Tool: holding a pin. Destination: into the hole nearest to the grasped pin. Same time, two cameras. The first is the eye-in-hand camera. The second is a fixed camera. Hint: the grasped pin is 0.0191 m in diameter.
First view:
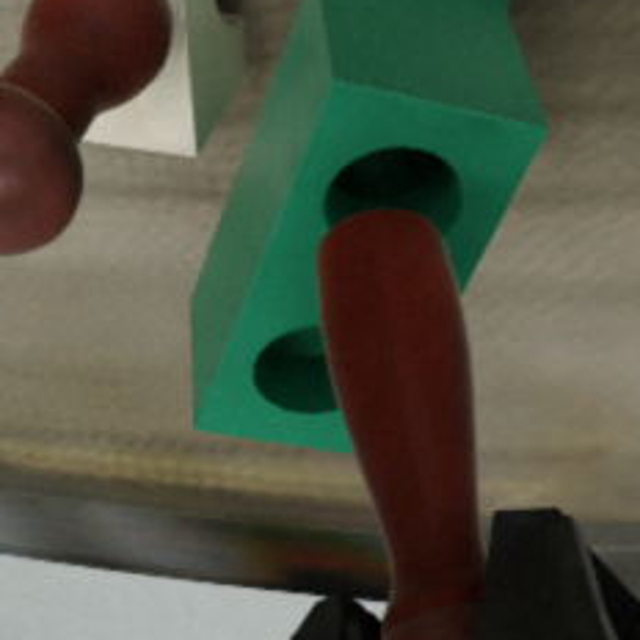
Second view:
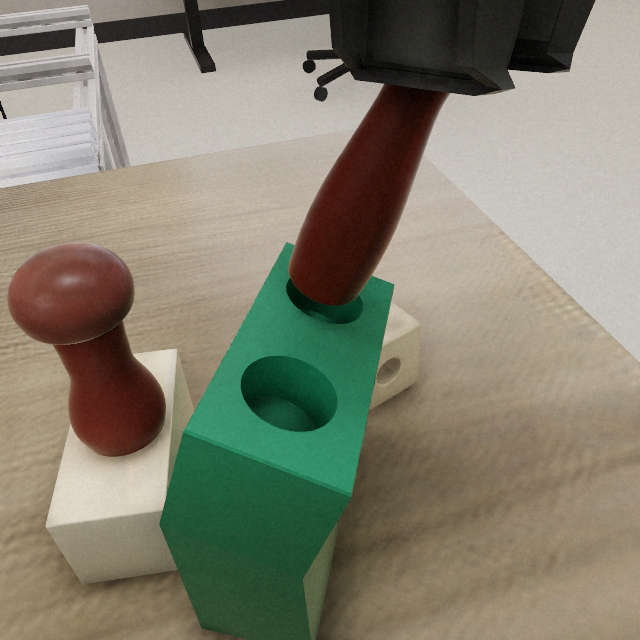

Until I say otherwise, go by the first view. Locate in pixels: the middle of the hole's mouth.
(393, 203)
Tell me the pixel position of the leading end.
(379, 249)
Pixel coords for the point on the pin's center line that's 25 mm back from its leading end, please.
(406, 394)
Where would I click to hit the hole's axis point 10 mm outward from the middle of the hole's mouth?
(403, 250)
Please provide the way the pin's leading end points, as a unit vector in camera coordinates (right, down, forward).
[-0.15, -0.66, 0.74]
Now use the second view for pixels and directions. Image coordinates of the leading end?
(323, 279)
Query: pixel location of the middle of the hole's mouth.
(325, 296)
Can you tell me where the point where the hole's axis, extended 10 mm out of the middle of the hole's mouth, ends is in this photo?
(338, 264)
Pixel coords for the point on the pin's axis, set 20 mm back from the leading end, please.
(355, 214)
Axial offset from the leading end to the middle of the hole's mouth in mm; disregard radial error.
6.7 mm
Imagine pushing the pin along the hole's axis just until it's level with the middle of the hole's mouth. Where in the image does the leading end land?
(315, 300)
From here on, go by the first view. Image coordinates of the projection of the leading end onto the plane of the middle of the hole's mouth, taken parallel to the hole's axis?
(373, 218)
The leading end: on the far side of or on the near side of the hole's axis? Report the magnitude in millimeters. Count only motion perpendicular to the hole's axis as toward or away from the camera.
2.0 mm to the far side
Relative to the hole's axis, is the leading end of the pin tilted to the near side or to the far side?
Near side
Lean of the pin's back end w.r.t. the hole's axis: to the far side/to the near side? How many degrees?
7° to the far side
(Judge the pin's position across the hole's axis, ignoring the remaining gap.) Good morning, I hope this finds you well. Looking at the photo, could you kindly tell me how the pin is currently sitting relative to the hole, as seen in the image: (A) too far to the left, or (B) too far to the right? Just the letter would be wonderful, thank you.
A
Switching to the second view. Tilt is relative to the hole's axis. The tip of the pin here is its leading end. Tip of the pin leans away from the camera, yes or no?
Yes
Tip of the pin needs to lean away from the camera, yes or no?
No
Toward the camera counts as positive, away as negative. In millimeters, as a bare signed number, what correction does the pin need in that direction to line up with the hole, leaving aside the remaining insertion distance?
-3.3
